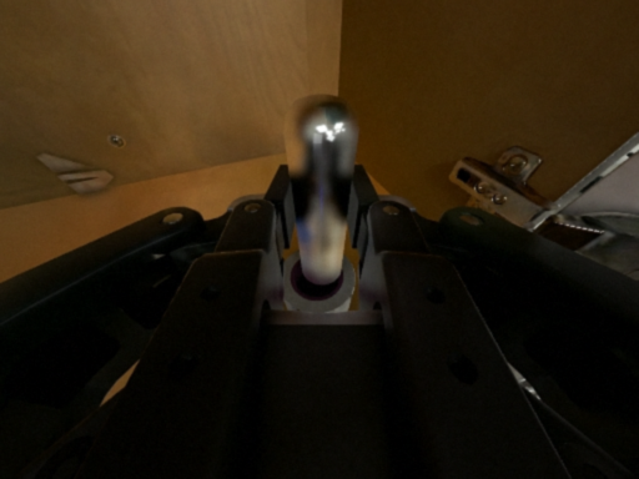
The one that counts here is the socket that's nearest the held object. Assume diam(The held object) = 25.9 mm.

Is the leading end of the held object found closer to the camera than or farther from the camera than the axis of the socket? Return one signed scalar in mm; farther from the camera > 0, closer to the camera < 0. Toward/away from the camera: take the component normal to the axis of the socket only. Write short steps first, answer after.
Leading end at [321, 268], socket at [316, 274]
Gap along the axis ≈ 1.1 mm
Pushed straight in, it lands at [321, 269]
Its miss has a component of 5.2 px farther from the camera
Scale that way ≈ 1.32 px/mm
Offset = 5.2 / 1.32 = 3.9 mm
=> 3.9
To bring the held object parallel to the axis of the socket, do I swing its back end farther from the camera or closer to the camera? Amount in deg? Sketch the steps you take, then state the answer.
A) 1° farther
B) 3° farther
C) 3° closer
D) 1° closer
If it were straight, the held object would be seen about 31° from end-on
It's seen about 34° from end-on
Its back end leans 34 - 31 = 3° farther from the camera, so its leading end points closer to the camera
=> C
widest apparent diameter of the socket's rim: 46 px
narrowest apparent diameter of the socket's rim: 41 px
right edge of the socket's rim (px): [339, 274]
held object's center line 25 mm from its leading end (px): [321, 243]
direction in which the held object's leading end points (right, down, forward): [0.01, 0.69, 0.73]
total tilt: 4°
